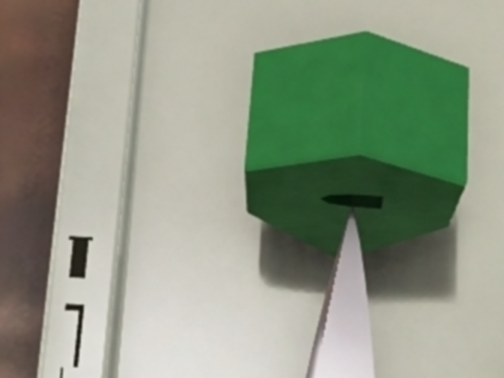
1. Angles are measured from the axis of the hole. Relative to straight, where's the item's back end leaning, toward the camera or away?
It's leaning toward the camera.
